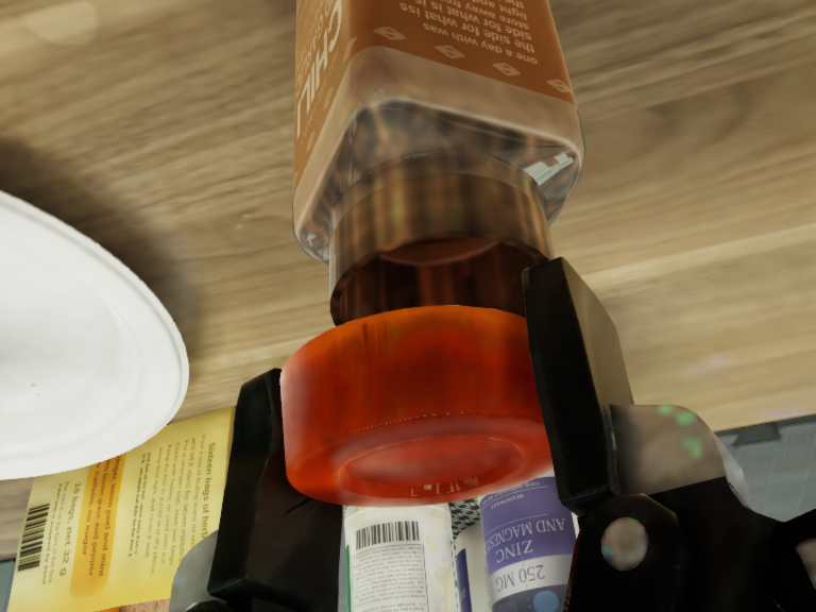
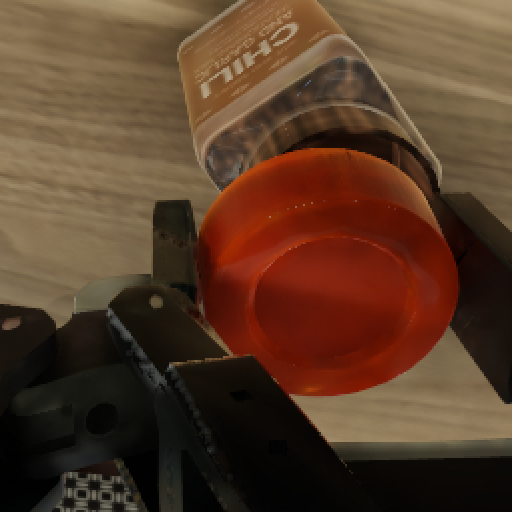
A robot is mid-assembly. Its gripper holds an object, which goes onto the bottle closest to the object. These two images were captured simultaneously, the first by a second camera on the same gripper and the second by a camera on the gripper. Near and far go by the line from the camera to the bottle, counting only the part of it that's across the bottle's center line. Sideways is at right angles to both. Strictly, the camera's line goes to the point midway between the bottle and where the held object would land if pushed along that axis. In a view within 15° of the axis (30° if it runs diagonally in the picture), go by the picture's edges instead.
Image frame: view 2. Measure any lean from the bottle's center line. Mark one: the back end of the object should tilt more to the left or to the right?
right

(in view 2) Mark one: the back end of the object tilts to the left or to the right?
left

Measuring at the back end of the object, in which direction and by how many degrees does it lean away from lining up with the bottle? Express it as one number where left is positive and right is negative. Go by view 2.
+3.5°

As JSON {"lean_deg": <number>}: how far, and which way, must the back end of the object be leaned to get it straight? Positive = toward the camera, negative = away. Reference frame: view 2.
{"lean_deg": 5.1}

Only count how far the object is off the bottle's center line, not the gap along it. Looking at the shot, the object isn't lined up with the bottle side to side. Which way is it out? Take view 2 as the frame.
Left

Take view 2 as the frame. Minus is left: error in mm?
-8.1 mm

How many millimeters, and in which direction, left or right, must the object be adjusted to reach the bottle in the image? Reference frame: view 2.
8.1 mm, right
